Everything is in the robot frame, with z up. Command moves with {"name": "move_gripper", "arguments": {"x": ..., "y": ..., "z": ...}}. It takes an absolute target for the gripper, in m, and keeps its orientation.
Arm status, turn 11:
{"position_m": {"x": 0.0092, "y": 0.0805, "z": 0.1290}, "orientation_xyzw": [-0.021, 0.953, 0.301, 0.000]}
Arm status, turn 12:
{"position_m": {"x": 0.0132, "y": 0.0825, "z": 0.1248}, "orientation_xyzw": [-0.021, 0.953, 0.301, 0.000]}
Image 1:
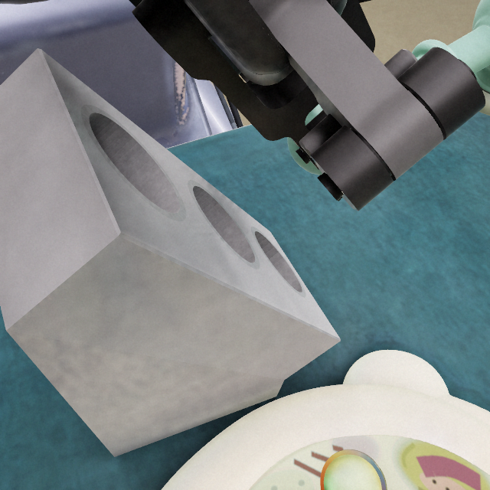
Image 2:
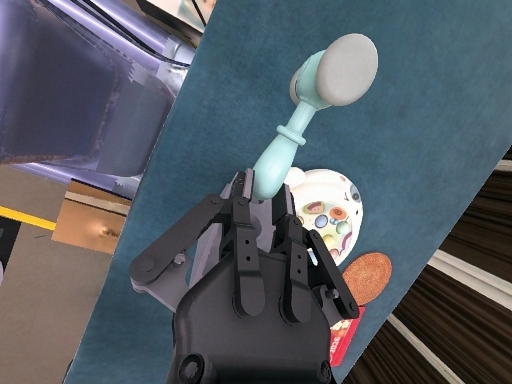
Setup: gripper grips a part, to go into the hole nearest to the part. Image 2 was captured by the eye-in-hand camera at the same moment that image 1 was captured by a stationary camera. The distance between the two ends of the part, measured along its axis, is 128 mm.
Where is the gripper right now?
{"x": 0.0132, "y": 0.0825, "z": 0.1248}
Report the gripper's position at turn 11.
{"x": 0.0092, "y": 0.0805, "z": 0.1290}
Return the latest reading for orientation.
[-0.021, 0.953, 0.301, 0.000]
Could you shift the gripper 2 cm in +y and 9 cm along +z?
{"name": "move_gripper", "arguments": {"x": 0.0132, "y": 0.1025, "z": 0.2148}}
